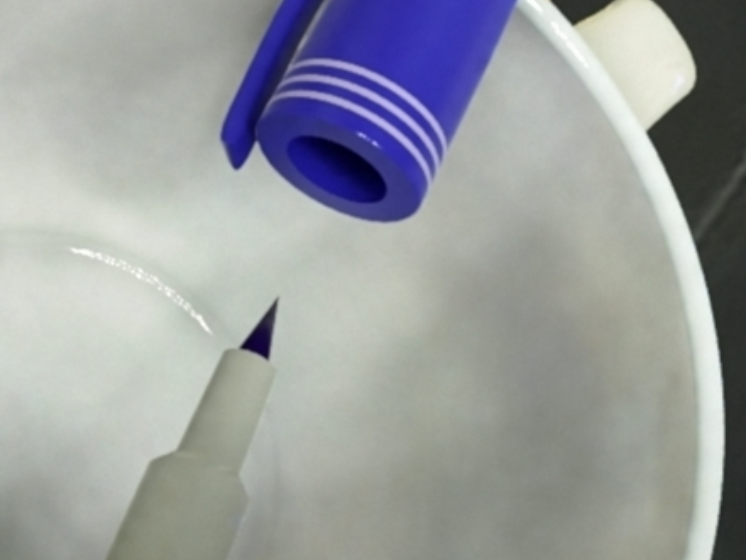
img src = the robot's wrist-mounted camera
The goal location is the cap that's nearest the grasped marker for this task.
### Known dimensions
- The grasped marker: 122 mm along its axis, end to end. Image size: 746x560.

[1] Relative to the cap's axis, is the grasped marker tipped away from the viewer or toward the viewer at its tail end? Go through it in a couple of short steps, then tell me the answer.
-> If it were straight, the grasped marker would be seen about 69° from end-on
It's seen about 64° from end-on
Its tail end leans 69 - 64 = 5° toward the viewer, so its leading end points away from the viewer
Answer: Toward
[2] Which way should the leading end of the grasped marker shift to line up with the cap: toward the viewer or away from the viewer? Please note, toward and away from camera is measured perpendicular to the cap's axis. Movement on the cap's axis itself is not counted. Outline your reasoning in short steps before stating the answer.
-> Leading end at x=279, y=295, cap at x=336, y=170
Gap along the axis ≈ 14.1 mm
Pushed straight in, it lands at x=340, y=179
Its miss has a component of 6.9 px away from the viewer
Scale that way ≈ 4.39 px/mm
Offset = 6.9 / 4.39 = 1.6 mm
Answer: Toward
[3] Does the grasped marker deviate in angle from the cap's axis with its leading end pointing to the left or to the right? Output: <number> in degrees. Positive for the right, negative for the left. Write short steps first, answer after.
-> Leading end at x=279, y=295
20 mm back along its center line: x=203, y=475
If it were straight, that would be at x=184, y=473
The difference has a component of 16.8 px to the right
At about 10.91 px/mm, that's 16.8 / 10.91 = 1.5 mm
Its tail end leans asin(1.5 / 20) = 4° that way, so its leading end points to the left
Answer: -4
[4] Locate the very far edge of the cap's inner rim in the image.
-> x=325, y=191
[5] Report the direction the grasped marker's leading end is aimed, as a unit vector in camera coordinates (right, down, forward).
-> [0.31, -0.83, 0.47]
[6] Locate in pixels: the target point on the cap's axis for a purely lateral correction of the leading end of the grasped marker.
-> x=275, y=286
